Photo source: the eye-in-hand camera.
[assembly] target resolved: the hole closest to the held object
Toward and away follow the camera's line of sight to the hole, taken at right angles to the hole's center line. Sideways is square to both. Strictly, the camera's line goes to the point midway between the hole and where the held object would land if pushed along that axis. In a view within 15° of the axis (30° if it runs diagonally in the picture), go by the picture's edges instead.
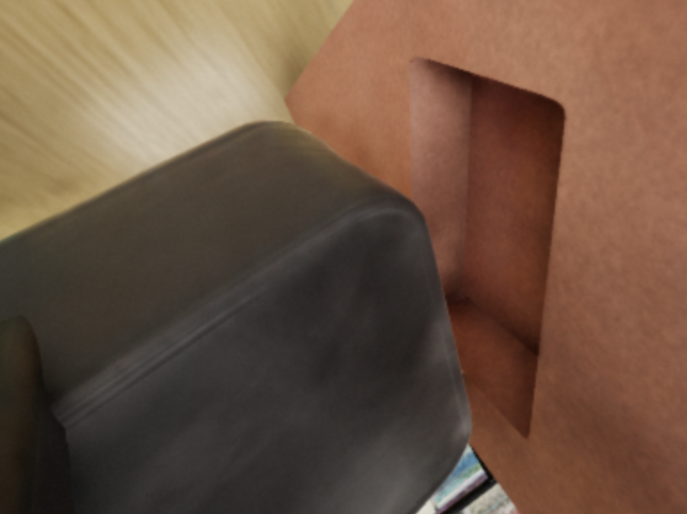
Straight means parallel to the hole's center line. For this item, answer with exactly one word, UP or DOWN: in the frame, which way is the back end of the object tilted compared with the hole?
DOWN
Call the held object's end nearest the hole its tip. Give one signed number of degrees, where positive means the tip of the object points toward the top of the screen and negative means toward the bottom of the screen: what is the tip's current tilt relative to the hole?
14
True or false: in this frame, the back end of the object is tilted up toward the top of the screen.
False
